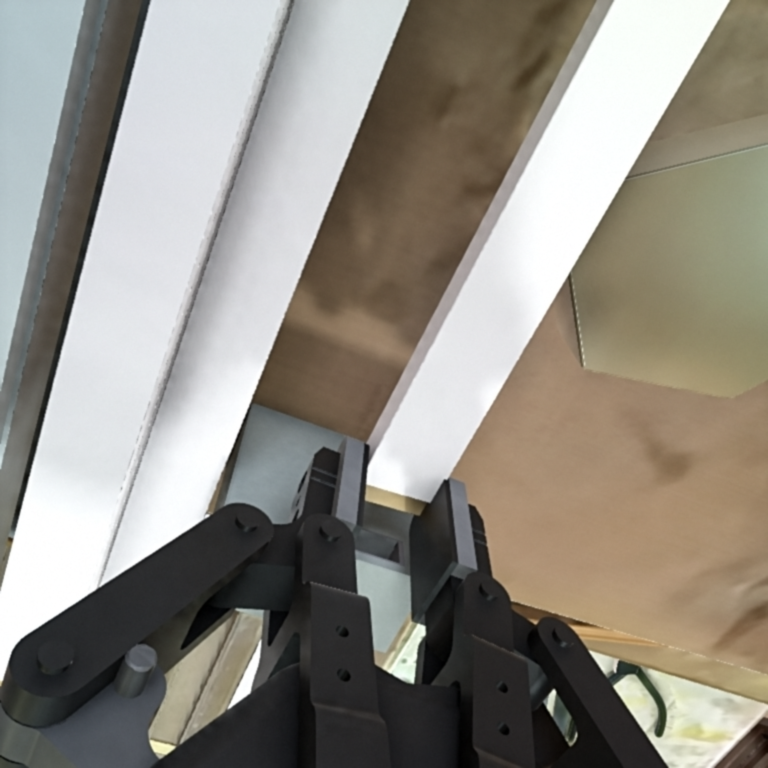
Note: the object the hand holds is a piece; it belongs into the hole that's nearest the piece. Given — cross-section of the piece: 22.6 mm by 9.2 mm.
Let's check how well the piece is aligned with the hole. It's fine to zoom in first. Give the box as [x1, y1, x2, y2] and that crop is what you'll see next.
[140, 180, 570, 610]
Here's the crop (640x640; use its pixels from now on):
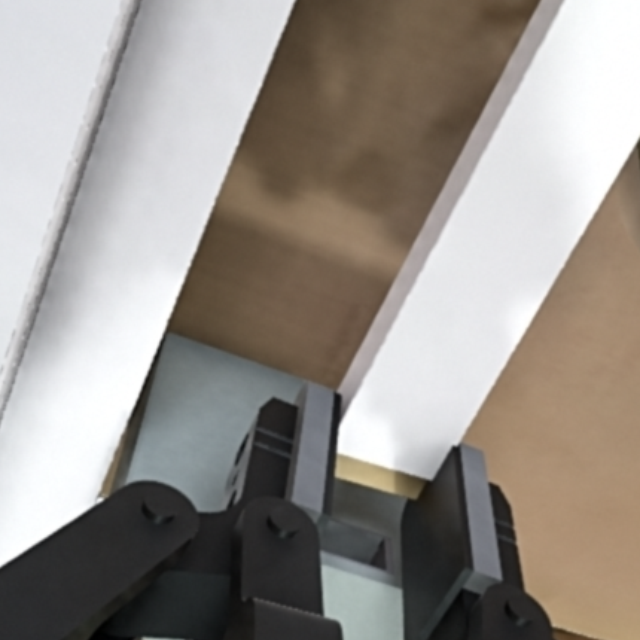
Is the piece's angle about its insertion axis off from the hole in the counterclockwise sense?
Yes.
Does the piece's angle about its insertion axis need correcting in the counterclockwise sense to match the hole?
No.
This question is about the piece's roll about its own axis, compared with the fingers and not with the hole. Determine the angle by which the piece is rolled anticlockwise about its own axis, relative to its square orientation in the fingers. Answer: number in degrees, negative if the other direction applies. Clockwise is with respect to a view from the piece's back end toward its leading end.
8.3
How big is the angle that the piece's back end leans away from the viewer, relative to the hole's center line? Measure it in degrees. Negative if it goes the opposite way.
1.8
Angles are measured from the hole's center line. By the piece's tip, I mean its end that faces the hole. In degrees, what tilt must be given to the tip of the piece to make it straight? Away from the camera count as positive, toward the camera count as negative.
+1.8°
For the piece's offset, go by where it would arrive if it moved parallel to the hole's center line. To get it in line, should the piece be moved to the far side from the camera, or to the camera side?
To the far side from the camera, 1.6 mm.
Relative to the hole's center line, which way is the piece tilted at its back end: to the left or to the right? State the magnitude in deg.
right, 0.9 deg
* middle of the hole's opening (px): [331, 536]
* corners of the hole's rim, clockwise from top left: [277, 503], [384, 537], [386, 571], [275, 535]
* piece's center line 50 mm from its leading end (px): [486, 257]
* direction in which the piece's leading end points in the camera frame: [-0.42, 0.82, 0.39]
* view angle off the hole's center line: 53.9 deg
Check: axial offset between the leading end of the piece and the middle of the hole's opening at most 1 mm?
no
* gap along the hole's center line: 16.5 mm
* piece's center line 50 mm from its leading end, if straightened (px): [481, 257]
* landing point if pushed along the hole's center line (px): [330, 541]
